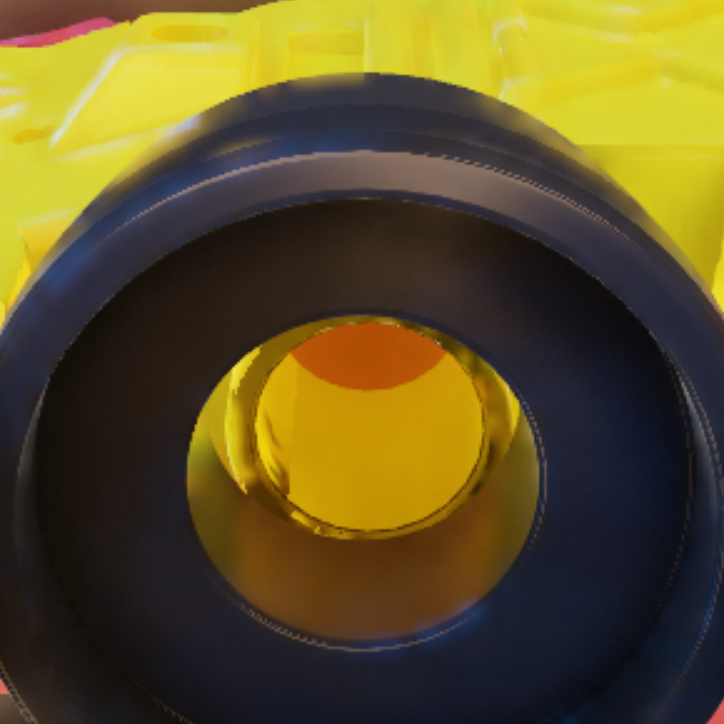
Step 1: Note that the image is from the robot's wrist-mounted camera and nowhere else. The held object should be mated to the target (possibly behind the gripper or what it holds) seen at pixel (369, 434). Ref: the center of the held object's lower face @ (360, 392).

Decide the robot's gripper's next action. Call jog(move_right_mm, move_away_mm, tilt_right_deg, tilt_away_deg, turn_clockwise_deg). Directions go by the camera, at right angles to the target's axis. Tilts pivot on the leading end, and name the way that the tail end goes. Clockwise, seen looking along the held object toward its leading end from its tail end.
jog(0.6, 4.7, 0, 2, 0)

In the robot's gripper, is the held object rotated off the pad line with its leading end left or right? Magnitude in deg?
0°
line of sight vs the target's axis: 24°
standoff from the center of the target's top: 4 mm
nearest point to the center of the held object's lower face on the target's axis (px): (369, 456)
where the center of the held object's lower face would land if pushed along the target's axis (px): (360, 372)
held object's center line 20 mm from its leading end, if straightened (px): (360, 529)
